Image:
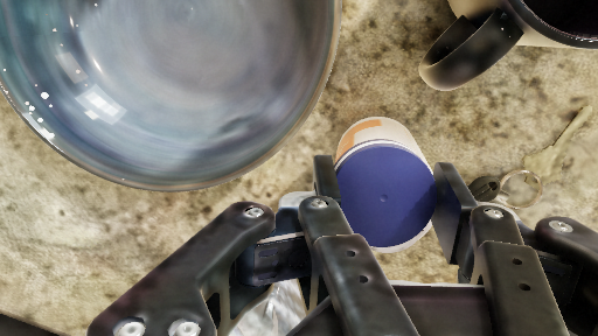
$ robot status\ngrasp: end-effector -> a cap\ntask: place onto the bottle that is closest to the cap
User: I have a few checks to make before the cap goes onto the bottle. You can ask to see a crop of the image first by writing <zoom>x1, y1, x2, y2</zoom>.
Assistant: <zoom>210, 66, 480, 336</zoom>
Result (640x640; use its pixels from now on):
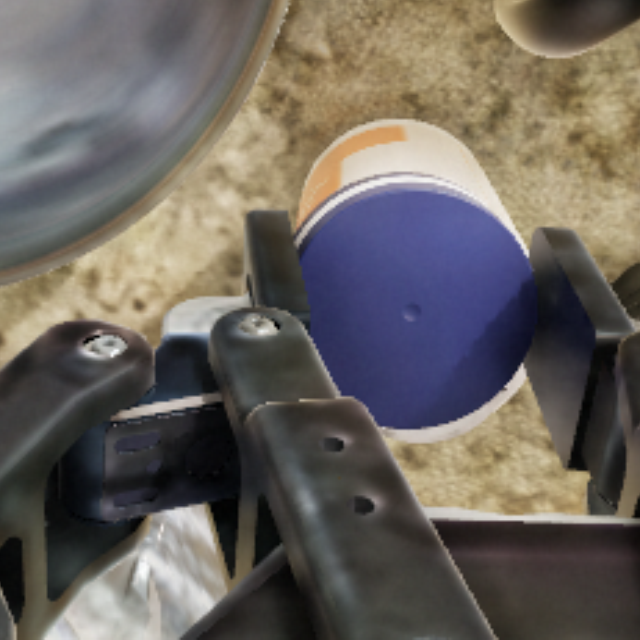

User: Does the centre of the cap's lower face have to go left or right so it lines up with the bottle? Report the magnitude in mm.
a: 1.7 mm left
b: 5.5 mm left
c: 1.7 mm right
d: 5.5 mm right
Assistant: c

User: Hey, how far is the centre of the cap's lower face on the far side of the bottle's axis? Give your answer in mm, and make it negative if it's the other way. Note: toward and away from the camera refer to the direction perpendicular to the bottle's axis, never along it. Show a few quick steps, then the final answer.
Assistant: Leading end at (398, 290), bottle at (420, 361)
Gap along the axis ≈ 4.9 mm
Pushed straight on, it lands at (397, 281)
Its miss has a component of 82.5 px towards the camera
Scale that way ≈ 5.42 px/mm
Offset = 82.5 / 5.42 = 15.2 mm
Final answer: -15.2

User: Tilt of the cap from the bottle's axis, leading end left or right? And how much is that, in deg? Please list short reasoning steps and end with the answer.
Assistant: Leading end at (398, 290)
10 mm back along its center line: (408, 306)
If it were straight, that would be at (401, 311)
The difference has a component of 7.3 px right
At about 6.44 px/mm, that's 7.3 / 6.44 = 1.1 mm
Its tail end leans asin(1.1 / 10) = 6° that way, so its leading end points left
Final answer: Left, 6 degrees

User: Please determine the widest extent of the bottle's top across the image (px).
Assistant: 185 px

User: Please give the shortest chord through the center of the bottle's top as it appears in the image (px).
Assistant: 167 px

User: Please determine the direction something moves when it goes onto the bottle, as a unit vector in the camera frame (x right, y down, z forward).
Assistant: [0.12, -0.28, 0.95]

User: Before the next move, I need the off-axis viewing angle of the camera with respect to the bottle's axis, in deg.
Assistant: 23 degrees
